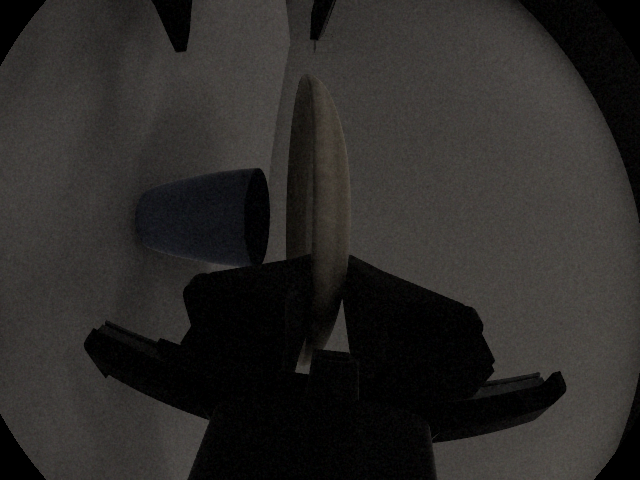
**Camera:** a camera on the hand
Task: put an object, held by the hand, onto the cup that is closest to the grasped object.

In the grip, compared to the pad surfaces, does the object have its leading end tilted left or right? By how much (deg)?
Left, 76°
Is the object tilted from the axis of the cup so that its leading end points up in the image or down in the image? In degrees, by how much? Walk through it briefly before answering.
Leading end at [292, 218]
20 mm back along its center line: [319, 218]
If it were straight, that would be at [320, 219]
The difference has a component of 0.2 px up in the image
At about 1.41 px/mm, that's 0.2 / 1.41 = 0.1 mm
Its back end leans asin(0.1 / 20) = 0° that way
Answer: 0°
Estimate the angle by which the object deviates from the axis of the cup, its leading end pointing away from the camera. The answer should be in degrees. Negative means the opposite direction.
-11
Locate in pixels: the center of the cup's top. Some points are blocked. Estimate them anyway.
[259, 218]
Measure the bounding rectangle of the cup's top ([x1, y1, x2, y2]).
[243, 168, 269, 268]
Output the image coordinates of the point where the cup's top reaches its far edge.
[269, 218]
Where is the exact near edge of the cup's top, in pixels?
[243, 218]
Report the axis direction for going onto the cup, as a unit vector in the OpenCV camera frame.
[-1.00, -0.03, 0.01]
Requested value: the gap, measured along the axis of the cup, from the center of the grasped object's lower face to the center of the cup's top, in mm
27.6 mm
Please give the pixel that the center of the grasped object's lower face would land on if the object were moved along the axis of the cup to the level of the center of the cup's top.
[254, 217]
